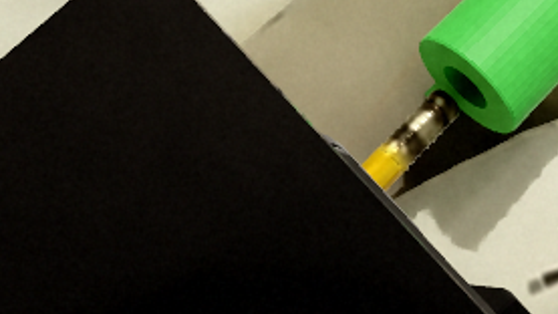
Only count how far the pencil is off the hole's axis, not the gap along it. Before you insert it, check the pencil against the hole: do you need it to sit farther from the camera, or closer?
Closer

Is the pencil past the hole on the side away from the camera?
Yes
